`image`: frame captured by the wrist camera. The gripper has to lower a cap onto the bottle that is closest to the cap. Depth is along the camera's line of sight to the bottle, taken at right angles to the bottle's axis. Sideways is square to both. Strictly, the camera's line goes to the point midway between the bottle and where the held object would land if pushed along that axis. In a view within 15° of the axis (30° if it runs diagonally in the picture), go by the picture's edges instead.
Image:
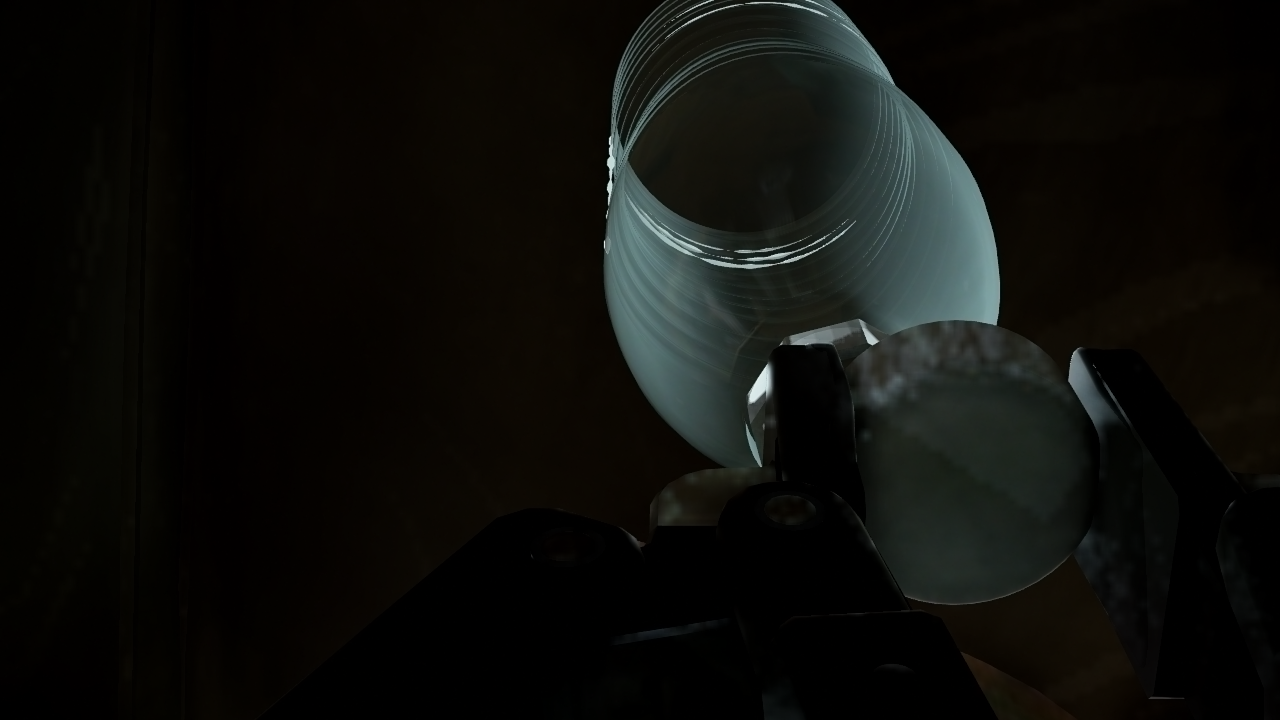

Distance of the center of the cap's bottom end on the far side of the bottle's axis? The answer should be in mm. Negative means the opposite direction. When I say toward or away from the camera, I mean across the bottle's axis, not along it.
-3.5
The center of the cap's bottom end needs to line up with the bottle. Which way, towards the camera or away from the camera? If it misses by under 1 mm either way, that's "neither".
away
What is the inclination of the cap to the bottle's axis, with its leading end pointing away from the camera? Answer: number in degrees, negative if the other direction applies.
-1
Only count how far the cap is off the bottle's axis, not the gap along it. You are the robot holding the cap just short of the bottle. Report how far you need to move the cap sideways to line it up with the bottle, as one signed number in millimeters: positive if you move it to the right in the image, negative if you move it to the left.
-10.4 mm
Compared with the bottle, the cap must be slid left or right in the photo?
Left
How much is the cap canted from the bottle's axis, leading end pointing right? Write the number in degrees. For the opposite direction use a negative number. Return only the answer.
1
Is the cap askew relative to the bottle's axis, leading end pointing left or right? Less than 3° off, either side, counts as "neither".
neither
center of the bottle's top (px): (849, 435)
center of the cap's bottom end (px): (946, 440)
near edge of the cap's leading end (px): (906, 326)
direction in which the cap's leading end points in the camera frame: [0.02, -0.40, 0.91]
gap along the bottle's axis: 16.2 mm
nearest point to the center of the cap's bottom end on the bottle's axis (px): (867, 496)
